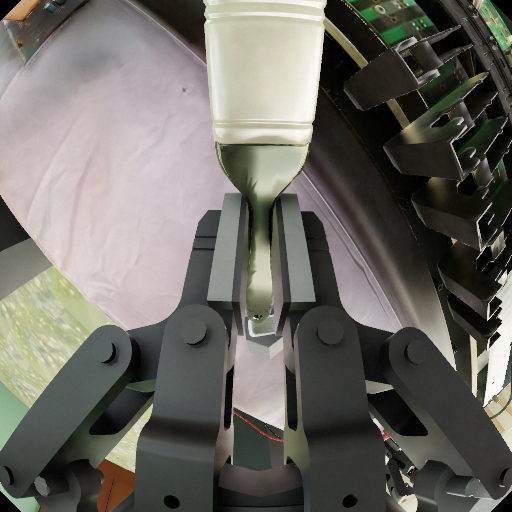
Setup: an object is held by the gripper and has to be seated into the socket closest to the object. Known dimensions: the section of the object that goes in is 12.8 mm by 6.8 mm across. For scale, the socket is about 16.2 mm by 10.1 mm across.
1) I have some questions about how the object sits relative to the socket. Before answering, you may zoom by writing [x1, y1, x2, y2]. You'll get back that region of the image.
[200, 270, 300, 370]
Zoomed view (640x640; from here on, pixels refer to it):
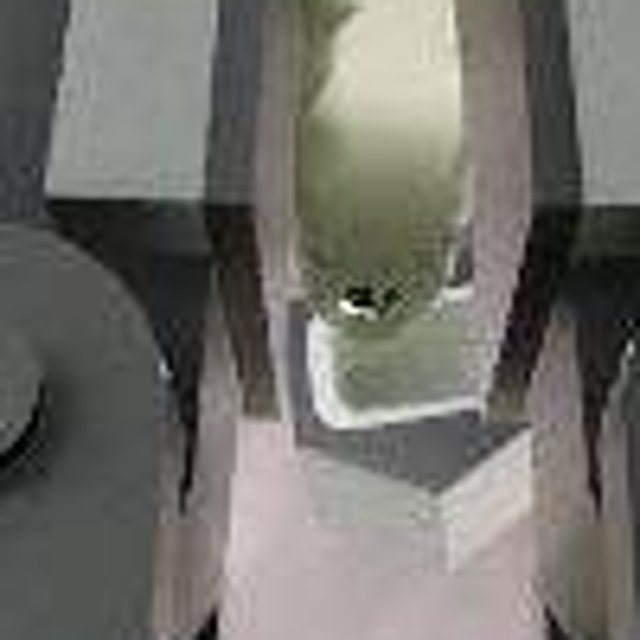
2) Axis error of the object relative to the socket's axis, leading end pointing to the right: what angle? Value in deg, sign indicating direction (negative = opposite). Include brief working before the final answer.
Leading end at [370, 314]
30 mm back along its center line: [373, 156]
If it were straight, that would be at [341, 135]
The difference has a component of 29.5 px to the right
At about 13.4 px/mm, that's 29.5 / 13.4 = 2.2 mm
Its rear end leans asin(2.2 / 30) = 4° that way, so its leading end points to the left
=> -4
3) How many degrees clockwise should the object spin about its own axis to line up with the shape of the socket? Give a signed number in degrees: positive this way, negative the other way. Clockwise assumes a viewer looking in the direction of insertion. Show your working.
Across its leading end, its midline runs from [334, 314] to [405, 314]
Matched to the socket, that would run from [335, 318] to [405, 310]
So it's rolled about 7° clockwise
=> -7
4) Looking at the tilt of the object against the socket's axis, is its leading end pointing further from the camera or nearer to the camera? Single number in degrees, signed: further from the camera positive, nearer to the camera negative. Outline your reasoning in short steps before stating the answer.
If it were straight, the object would be seen about 27° from end-on
It's seen about 23° from end-on
Its rear end leans 27 - 23 = 4° nearer to the camera, so its leading end points further from the camera
=> 4
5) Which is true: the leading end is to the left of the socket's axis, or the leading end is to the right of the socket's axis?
left
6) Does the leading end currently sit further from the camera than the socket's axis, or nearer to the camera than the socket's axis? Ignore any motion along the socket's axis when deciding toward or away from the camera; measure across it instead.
further
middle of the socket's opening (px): [418, 354]
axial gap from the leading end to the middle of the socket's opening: 1.7 mm
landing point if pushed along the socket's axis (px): [371, 322]
